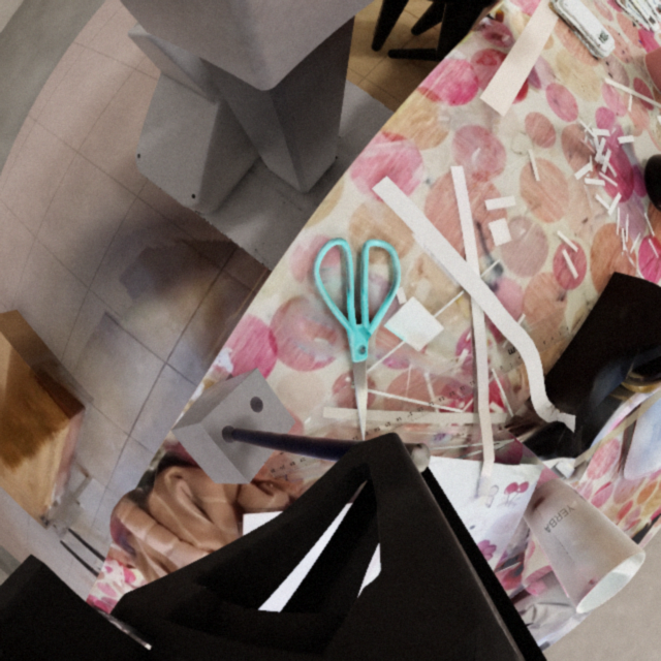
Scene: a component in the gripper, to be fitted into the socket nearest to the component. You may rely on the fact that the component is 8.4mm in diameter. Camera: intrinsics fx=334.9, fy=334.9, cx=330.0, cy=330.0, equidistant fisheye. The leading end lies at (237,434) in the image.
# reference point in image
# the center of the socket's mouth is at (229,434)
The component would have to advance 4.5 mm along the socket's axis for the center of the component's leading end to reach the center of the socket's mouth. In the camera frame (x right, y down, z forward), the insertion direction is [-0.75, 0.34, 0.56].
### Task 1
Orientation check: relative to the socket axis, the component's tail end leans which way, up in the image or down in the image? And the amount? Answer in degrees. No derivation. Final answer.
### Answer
Down, 8 deg

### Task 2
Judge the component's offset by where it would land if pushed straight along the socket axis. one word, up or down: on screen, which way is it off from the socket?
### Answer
down

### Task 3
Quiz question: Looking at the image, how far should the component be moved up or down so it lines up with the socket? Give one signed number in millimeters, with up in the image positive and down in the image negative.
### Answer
+1.1 mm

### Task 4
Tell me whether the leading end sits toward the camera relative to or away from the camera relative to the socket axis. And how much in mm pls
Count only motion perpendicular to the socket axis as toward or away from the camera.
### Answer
Away, 2.8 mm

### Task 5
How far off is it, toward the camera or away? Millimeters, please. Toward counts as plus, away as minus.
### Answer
-2.8 mm

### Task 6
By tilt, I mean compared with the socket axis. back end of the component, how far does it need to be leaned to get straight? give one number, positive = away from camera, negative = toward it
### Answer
+16°

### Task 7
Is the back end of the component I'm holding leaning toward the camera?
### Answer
Yes.

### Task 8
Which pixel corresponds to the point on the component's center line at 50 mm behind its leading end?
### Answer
(274,441)

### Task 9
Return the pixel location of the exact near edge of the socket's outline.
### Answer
(221,435)

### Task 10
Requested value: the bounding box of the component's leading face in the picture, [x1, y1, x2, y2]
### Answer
[231, 427, 243, 441]

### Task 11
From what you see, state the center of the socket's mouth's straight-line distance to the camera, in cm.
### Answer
20.8 cm

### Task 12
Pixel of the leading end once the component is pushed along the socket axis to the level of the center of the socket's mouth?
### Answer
(233,435)
